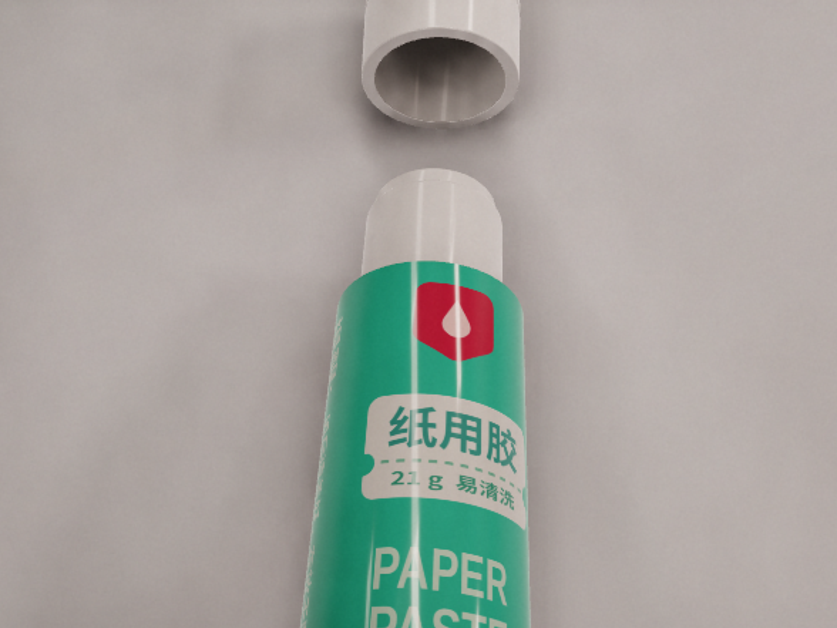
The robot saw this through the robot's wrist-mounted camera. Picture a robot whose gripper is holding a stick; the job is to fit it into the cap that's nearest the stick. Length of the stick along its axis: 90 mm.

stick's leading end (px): x=434, y=210
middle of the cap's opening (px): x=439, y=82
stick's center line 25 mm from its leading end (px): x=428, y=355
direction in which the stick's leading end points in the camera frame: [0.05, -0.83, 0.55]
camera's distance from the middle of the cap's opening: 14.9 cm
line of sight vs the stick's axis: 48°
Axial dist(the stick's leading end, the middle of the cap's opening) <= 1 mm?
no
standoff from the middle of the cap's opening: 25.3 mm
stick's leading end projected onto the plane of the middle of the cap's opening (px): x=439, y=69
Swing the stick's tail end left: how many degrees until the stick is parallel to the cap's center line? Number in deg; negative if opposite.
-1
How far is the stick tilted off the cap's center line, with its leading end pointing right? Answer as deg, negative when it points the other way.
1
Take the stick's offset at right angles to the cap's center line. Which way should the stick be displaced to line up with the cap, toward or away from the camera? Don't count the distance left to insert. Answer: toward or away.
away
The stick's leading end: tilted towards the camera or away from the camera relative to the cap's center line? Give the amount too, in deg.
11° away
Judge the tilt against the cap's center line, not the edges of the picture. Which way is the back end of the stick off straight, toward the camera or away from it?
Toward the camera, by 11°.
